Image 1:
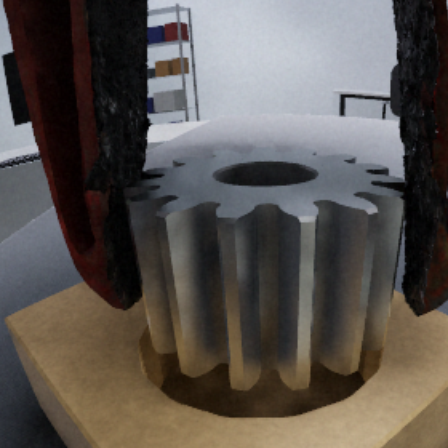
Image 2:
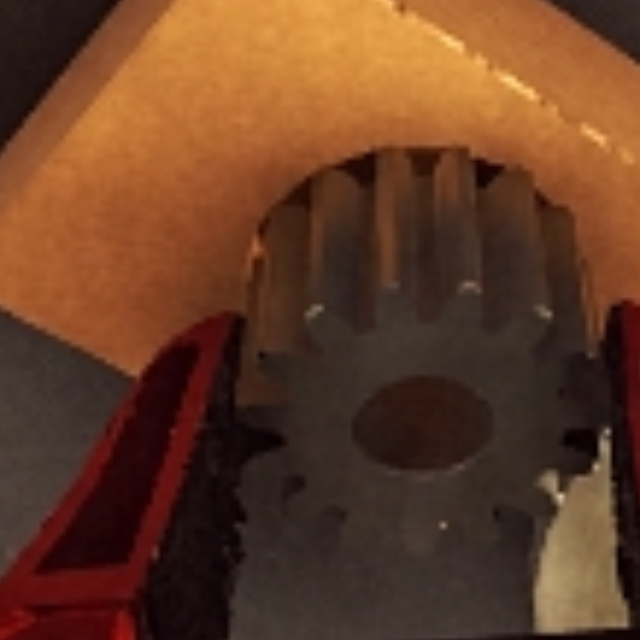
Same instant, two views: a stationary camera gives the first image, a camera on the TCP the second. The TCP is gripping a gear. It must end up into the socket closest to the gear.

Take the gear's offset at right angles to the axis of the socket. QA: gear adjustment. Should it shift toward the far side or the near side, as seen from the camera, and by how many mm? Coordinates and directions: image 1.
Near side, 2.9 mm

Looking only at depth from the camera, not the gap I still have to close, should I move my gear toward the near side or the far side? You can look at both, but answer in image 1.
Toward the near side.

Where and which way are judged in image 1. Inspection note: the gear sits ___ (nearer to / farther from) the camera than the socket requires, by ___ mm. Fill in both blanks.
Farther from, 2.9 mm

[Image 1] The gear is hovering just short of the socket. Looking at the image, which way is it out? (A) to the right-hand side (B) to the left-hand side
A

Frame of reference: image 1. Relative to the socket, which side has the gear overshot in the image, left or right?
Right
